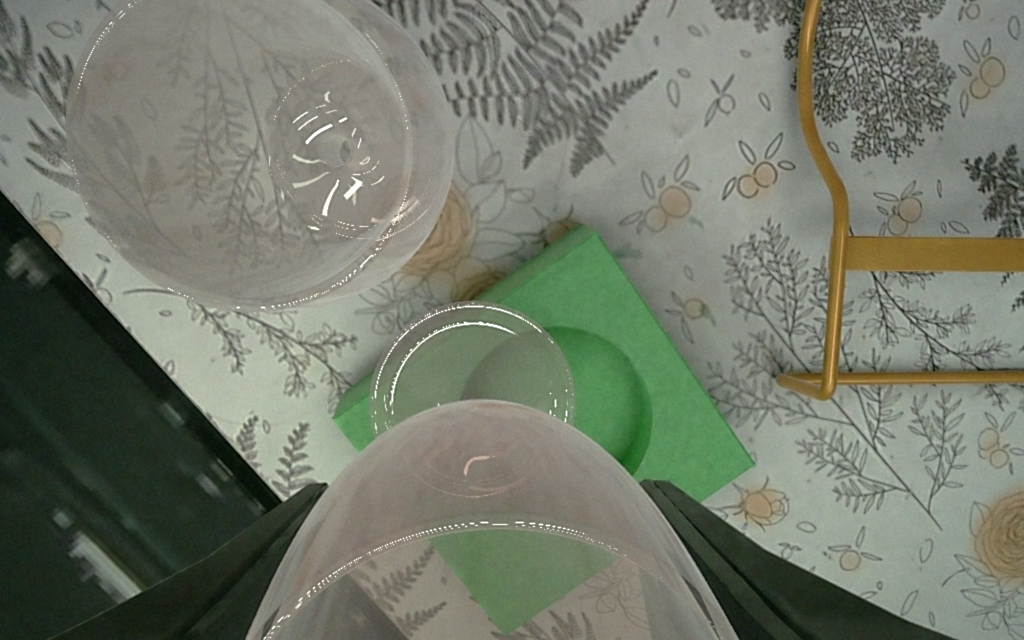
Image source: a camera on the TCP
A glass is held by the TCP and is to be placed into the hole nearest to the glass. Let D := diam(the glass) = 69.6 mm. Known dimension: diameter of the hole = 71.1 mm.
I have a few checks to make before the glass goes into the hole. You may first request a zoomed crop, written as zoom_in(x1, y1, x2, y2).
zoom_in(220, 70, 790, 640)
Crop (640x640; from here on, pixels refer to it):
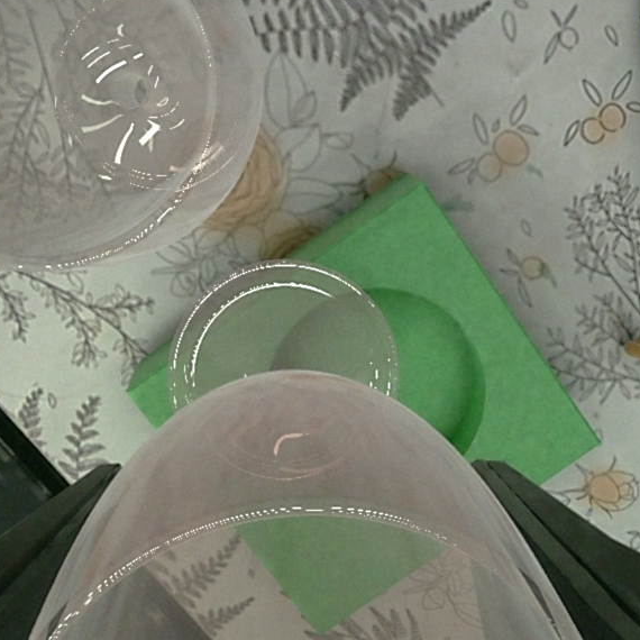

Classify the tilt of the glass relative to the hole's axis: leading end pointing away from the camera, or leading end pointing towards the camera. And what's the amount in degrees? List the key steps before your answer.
If it were straight, the glass would be seen about 16° from end-on
It's seen about 10° from end-on
Its tail end leans 16 - 10 = 6° towards the camera, so its leading end points away from the camera
Answer: 6° away

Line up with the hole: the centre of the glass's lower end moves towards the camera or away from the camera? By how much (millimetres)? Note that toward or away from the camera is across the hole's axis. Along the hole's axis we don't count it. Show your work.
Leading end at (284, 374), hole at (376, 396)
Gap along the axis ≈ 12.3 mm
Pushed straight in, it lands at (283, 363)
Its miss has a component of 54.6 px towards the camera
Scale that way ≈ 3.02 px/mm
Offset = 54.6 / 3.02 = 18.1 mm
Answer: 18.1 mm away
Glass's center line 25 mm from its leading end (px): (284, 389)
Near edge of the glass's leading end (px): (256, 262)
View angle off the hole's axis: 19°
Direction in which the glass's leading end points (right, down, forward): [-0.05, -0.07, 1.00]
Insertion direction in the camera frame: [-0.07, -0.18, 0.98]
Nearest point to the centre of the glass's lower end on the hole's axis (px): (380, 408)
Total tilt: 7°
